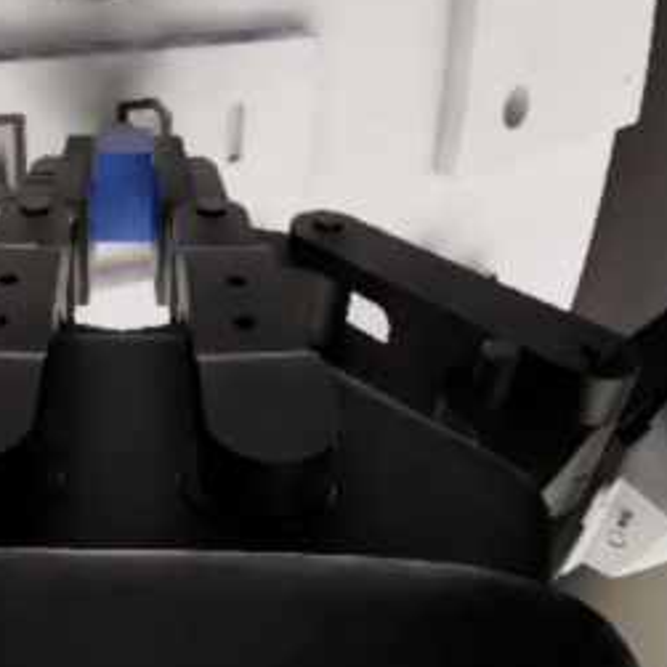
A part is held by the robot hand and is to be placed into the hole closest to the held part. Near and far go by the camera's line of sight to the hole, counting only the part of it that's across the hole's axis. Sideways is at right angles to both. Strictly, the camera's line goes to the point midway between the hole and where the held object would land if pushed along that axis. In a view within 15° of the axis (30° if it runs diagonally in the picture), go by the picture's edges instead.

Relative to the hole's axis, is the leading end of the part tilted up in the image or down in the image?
Up
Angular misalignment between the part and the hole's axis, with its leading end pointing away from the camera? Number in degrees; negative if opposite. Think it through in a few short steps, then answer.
Leading end at (124, 154)
20 mm back along its center line: (124, 187)
If it were straight, that would be at (160, 184)
The difference has a component of 22.1 px toward the camera
At about 3.82 px/mm, that's 22.1 / 3.82 = 5.8 mm
Its tail end leans asin(5.8 / 20) = 17° that way, so its leading end points away from the camera
So: +17
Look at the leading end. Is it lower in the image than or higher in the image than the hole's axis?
Lower
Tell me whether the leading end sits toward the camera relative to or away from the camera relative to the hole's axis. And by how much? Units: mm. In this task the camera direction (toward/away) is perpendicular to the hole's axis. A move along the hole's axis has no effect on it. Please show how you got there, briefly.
Leading end at (124, 154), hole at (144, 144)
Gap along the axis ≈ 5.2 mm
Pushed straight in, it lands at (116, 147)
Its miss has a component of 19.8 px toward the camera
Scale that way ≈ 3.41 px/mm
Offset = 19.8 / 3.41 = 5.8 mm
So: Toward, 5.8 mm
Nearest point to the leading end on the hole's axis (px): (153, 151)
